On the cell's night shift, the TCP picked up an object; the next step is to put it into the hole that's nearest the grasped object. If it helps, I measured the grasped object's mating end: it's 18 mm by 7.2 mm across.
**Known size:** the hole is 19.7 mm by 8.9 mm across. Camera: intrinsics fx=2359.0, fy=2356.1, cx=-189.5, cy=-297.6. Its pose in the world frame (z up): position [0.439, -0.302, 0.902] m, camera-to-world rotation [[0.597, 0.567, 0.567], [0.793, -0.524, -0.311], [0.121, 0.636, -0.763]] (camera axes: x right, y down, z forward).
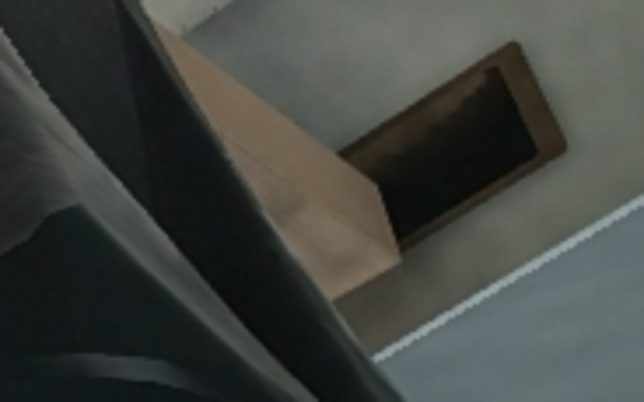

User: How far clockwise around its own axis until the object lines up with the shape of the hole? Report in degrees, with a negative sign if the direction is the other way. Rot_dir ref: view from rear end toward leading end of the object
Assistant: -2.9
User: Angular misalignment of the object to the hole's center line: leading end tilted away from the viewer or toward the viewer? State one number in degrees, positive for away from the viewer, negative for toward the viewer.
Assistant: -0.4
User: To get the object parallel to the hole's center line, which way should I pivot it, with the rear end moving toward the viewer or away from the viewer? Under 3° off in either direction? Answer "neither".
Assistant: neither
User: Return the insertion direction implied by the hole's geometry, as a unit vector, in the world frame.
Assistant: [0.99, 0.10, 0.00]
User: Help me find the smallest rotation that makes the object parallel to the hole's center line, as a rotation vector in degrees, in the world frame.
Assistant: [0, 0, 0]
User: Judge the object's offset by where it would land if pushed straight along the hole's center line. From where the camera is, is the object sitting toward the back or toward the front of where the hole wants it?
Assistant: back
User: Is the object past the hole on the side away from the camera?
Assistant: Yes
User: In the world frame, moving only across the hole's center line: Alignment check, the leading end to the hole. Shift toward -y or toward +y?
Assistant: +y
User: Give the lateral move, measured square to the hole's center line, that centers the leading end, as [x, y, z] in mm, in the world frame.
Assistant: [-1.2, 11.3, -2.9]
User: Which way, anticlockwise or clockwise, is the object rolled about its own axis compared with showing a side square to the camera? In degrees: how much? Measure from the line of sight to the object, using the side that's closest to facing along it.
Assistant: 33.9° clockwise
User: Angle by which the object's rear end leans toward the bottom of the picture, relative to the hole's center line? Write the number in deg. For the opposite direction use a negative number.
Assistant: 0.0
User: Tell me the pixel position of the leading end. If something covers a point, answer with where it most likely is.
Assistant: (294, 277)
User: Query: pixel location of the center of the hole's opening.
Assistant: (409, 175)
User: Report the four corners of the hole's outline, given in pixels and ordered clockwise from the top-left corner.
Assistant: (288, 195), (496, 62), (540, 154), (322, 289)
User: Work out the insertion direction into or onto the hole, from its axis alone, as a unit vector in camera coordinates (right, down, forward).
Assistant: [0.68, 0.51, 0.53]
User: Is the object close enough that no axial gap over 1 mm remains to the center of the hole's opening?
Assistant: Yes
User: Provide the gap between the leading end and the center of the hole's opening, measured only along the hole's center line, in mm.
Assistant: 0.7
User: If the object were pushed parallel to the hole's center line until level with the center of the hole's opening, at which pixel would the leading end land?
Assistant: (299, 280)
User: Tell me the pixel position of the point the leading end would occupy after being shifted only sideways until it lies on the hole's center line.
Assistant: (404, 172)
